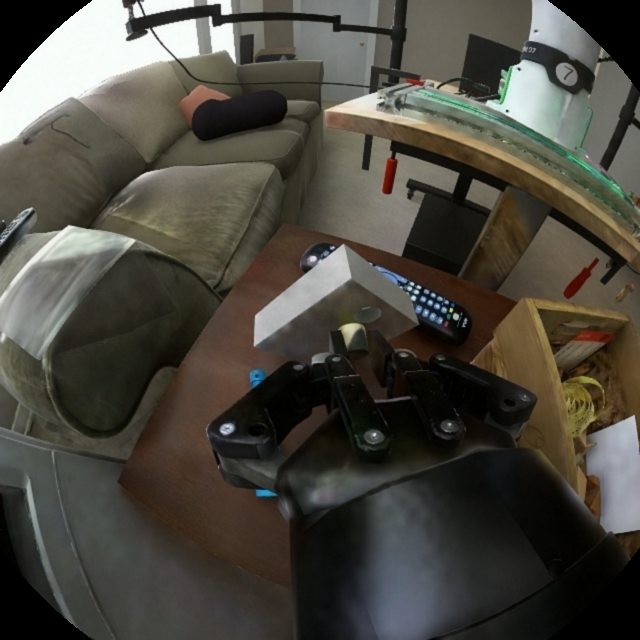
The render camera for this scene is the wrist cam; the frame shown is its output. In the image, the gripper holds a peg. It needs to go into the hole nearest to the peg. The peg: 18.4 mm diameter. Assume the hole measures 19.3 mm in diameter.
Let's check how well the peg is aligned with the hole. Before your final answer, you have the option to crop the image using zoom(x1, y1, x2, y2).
zoom(290, 260, 410, 380)
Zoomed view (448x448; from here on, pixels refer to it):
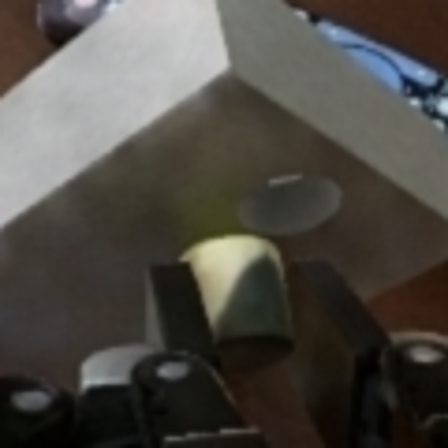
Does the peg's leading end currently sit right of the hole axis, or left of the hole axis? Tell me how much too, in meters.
0.013 m left
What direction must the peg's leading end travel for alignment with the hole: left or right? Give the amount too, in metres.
0.013 m right
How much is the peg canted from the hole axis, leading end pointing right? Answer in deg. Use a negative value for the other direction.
1.3
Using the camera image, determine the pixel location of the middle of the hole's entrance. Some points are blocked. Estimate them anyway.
[289, 206]
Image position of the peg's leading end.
[227, 256]
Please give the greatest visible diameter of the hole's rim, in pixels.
106
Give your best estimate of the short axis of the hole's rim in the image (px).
57
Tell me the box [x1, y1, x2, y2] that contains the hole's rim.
[236, 174, 341, 235]
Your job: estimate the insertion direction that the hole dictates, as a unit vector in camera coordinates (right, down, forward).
[-0.09, -0.84, 0.54]
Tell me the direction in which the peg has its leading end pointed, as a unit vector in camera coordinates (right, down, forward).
[-0.08, -0.87, 0.48]
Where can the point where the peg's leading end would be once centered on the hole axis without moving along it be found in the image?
[296, 237]
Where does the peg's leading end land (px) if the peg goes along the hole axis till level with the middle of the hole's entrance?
[222, 226]
